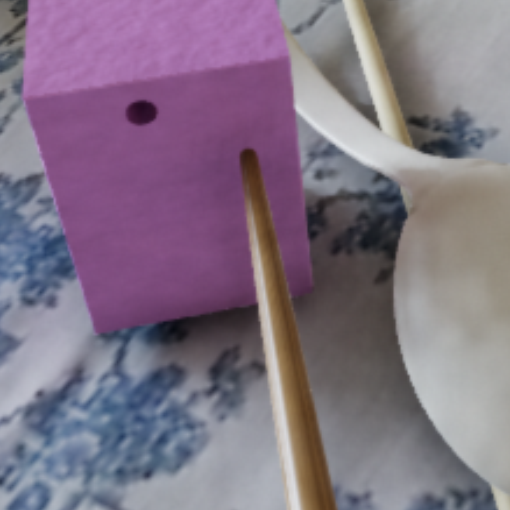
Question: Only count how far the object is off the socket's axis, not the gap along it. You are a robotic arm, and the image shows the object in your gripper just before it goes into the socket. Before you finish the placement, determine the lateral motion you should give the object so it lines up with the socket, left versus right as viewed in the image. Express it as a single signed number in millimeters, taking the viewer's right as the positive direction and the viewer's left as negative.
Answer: -16.3 mm
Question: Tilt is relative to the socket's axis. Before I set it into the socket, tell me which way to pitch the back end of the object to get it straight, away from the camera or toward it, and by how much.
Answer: Away from the camera by 7.3°
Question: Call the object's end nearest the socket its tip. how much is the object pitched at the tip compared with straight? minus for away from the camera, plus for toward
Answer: -7.3°
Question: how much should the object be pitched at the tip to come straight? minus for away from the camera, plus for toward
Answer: +7.3°
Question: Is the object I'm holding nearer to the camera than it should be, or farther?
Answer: It's farther than it should be.
